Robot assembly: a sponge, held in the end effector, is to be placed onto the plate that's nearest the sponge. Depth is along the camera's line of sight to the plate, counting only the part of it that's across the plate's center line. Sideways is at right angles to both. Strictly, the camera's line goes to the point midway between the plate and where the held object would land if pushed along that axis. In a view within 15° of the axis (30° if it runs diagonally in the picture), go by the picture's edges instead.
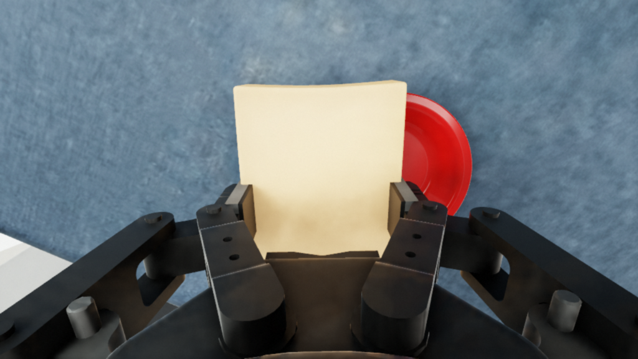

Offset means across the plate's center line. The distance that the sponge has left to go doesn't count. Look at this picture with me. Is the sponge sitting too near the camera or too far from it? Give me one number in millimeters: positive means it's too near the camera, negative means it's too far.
+18.4 mm

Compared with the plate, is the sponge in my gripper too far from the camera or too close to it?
It's too close to the camera.

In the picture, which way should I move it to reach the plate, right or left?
right

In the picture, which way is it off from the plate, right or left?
left

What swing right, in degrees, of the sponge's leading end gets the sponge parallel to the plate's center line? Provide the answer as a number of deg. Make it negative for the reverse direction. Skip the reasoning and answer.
0

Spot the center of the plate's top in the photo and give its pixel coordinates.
(389,177)

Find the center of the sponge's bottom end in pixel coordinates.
(320,188)

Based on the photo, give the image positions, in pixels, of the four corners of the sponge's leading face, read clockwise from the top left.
(241,83), (395,79), (386,274), (260,276)

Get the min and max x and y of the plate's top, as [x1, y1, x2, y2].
[307, 91, 471, 248]

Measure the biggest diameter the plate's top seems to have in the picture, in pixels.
168 px

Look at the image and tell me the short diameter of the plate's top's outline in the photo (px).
152 px

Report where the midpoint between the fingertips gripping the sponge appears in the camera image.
(321,193)

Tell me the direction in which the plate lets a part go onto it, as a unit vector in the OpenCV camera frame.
[-0.01, -0.34, 0.94]

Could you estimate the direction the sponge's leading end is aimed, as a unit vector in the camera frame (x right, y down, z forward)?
[0.00, -0.32, 0.95]

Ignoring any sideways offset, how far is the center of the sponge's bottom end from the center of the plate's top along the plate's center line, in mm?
29.0 mm

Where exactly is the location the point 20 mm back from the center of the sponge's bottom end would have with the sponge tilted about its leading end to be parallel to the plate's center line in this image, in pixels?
(321,204)

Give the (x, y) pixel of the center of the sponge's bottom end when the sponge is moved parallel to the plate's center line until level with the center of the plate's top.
(320,170)
